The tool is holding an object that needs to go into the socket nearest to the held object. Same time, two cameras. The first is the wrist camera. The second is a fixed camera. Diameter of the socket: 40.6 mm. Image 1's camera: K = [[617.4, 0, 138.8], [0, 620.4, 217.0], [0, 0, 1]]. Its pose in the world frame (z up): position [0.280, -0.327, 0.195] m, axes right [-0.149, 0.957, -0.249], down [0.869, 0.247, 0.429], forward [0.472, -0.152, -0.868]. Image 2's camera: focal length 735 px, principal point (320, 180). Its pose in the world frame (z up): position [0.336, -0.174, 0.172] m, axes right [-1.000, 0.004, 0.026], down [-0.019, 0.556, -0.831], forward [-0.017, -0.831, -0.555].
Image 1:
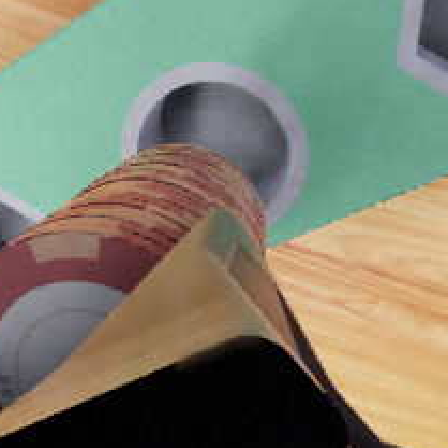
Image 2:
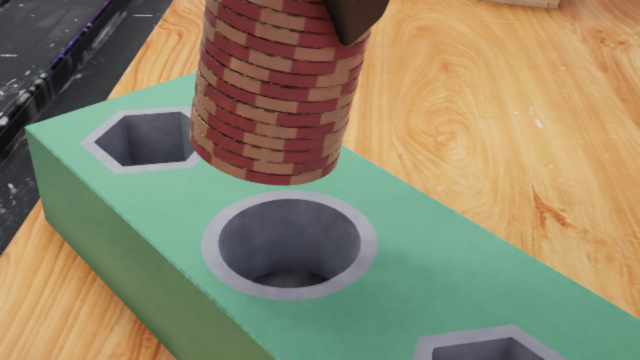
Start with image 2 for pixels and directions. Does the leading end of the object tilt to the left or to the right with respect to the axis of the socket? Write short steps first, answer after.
Leading end at (265, 143)
30 mm back along its center line: (284, 37)
If it were straight, that would be at (263, 36)
The difference has a component of 21.8 px to the right
At about 4.17 px/mm, that's 21.8 / 4.17 = 5.2 mm
Its back end leans asin(5.2 / 30) = 10° that way, so its leading end points to the left
Answer: Left

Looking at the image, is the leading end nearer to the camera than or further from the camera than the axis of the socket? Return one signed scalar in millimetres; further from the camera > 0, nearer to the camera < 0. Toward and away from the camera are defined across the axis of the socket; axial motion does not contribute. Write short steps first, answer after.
Image 2: leading end at (265, 143), socket at (289, 239)
Image 1: leading end at (179, 230), socket at (211, 157)
Let g be the gap along the axis, d the offset away from image 2's camera, and s the offset to the right in image 2
s ≈ -6.6 mm
In image 2 it looks 25.1 mm out along the axis: 0.78 g + 0.62 d + 0.01 s = 25.1
In image 1 it looks -0.2 mm across the axis (right is positive): -0.98 d - 0.22 s = -0.2
Solving: g = 30.9 mm, d = 1.7 mm
Answer: +1.7
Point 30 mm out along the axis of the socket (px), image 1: (191, 204)
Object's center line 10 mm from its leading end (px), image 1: (170, 243)
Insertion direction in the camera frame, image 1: [0.25, -0.43, 0.87]
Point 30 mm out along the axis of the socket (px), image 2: (290, 149)
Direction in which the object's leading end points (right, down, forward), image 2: [-0.20, 0.83, 0.53]
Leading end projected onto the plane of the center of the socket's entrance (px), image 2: (266, 236)
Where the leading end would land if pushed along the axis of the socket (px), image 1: (201, 178)
